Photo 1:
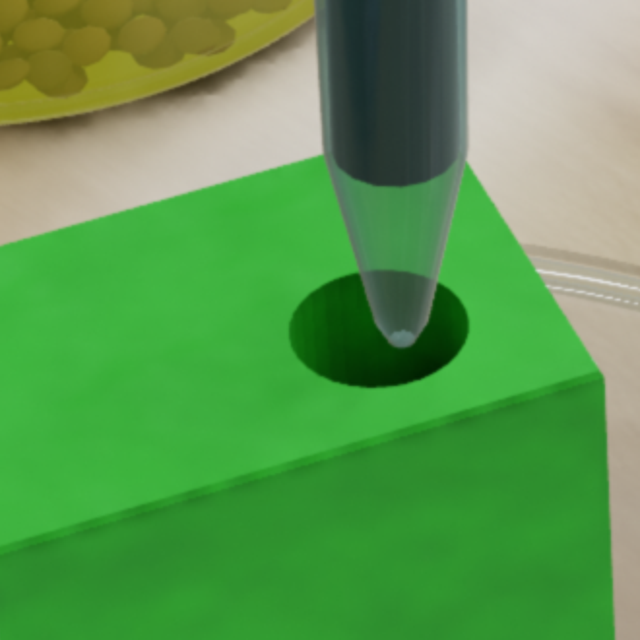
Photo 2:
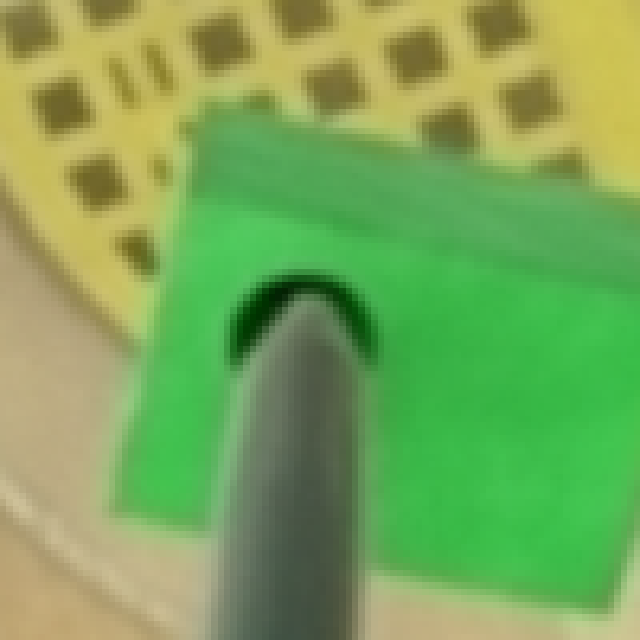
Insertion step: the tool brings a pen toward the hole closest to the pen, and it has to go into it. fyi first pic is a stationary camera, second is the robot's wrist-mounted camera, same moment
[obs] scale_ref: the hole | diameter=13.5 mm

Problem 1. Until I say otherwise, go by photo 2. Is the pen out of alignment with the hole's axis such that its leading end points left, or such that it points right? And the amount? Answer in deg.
Right, 2°
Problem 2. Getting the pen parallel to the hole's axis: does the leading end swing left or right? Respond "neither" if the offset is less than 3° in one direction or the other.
neither
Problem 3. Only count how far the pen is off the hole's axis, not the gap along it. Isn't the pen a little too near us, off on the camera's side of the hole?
Yes
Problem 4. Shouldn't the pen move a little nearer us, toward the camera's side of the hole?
No
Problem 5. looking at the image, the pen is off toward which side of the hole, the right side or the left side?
the right side
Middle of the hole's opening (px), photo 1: [378, 328]
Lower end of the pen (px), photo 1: [402, 339]
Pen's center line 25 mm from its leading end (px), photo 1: [393, 70]
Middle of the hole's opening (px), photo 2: [303, 343]
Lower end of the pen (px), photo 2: [312, 307]
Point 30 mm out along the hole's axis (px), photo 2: [300, 488]
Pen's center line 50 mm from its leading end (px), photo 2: [287, 573]
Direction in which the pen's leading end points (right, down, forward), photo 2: [-0.03, -0.22, 0.97]
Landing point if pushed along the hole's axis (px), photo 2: [312, 297]
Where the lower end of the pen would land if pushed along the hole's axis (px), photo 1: [403, 363]
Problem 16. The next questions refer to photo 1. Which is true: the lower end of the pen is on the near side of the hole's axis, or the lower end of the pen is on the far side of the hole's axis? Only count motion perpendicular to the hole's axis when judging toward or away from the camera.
Near side
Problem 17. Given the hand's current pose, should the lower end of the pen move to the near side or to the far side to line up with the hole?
Far side
